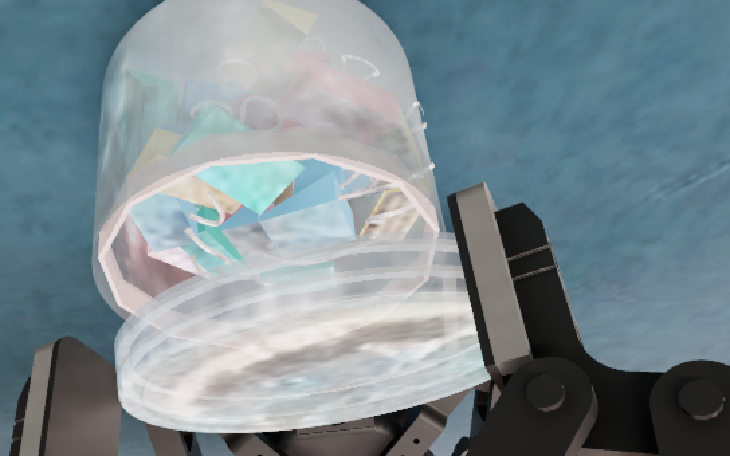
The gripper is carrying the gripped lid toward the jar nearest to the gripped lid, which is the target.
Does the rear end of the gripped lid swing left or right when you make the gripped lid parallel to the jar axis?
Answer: left
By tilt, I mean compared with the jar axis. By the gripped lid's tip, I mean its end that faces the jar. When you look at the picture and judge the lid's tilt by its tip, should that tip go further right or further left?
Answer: The tip should go further right.
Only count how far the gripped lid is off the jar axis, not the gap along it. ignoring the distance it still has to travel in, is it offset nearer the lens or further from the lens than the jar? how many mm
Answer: nearer the lens, 14 mm
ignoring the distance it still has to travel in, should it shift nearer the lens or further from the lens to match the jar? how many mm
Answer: further from the lens, 14 mm
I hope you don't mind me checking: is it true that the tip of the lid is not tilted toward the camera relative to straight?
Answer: No
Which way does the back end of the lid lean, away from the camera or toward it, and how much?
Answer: Away from the camera, 10 degrees.
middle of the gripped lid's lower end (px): (326, 329)
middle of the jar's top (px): (271, 269)
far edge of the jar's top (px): (282, 347)
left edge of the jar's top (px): (105, 285)
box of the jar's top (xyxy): [101, 154, 436, 349]
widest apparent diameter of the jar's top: 336 px
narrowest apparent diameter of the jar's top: 191 px
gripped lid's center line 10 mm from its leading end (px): (333, 368)
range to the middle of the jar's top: 21.9 cm
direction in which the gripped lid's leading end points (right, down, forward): [-0.15, -0.93, 0.34]
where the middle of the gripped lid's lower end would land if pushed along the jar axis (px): (315, 234)
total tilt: 11 degrees
